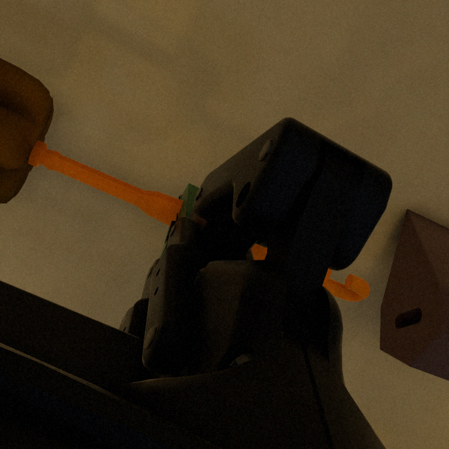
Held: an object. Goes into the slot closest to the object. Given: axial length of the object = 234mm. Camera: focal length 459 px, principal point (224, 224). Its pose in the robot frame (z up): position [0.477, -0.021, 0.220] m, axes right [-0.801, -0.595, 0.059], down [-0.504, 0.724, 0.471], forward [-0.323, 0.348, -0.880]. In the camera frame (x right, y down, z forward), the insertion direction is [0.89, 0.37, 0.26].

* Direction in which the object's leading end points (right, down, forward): [0.88, 0.39, 0.27]
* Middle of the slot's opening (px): (407, 318)
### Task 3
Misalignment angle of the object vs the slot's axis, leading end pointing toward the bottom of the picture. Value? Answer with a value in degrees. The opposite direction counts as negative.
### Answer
1.2
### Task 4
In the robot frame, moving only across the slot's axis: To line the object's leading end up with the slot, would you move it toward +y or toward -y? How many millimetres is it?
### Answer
+y, 3.0 mm
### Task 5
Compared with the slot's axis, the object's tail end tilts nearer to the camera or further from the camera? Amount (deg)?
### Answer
Nearer, 1.1°
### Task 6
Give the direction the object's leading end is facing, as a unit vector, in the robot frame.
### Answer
[-0.99, -0.15, -0.01]
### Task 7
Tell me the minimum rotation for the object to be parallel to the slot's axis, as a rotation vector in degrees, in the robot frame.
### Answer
[0, 0, 2]
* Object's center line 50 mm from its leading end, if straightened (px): (270, 257)
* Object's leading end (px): (365, 295)
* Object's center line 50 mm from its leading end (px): (272, 255)
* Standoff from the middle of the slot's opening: 27.1 mm
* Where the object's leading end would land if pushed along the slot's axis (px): (412, 314)
